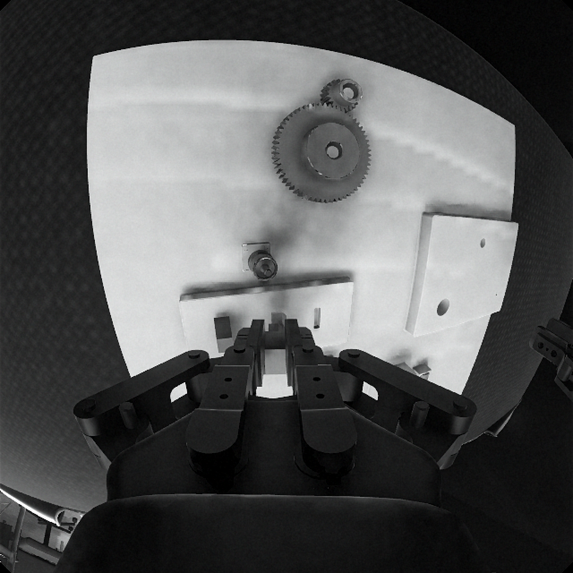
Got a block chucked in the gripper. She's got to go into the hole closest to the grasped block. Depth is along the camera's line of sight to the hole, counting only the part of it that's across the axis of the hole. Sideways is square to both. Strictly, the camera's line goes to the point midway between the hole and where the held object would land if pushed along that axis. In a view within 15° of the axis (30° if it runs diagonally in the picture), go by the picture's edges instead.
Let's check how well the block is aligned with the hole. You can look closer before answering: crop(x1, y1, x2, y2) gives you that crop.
crop(250, 290, 350, 390)
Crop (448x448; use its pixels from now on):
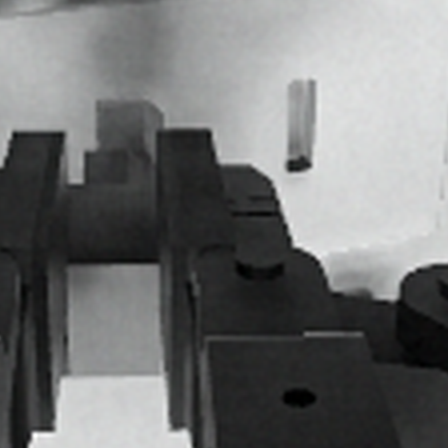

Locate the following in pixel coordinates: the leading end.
[114, 194]

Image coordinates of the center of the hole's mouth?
[131, 152]

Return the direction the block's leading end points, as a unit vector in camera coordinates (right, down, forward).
[-0.03, -0.50, 0.86]

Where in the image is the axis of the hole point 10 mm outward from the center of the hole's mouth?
[149, 185]

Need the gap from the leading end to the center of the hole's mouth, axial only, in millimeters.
6 mm

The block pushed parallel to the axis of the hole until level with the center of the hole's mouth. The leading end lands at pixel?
[104, 173]

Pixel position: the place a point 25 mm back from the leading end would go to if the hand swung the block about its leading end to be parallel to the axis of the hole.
[162, 291]

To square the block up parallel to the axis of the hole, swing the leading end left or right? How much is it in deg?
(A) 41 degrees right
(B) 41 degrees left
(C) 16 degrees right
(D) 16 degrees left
D

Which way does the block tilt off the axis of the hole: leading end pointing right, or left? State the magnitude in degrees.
Right, 16 degrees

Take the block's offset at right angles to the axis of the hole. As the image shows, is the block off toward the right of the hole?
No

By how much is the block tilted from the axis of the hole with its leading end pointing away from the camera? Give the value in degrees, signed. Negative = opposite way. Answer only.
-3

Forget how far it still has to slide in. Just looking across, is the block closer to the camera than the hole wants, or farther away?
farther away

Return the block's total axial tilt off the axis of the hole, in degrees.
17 degrees
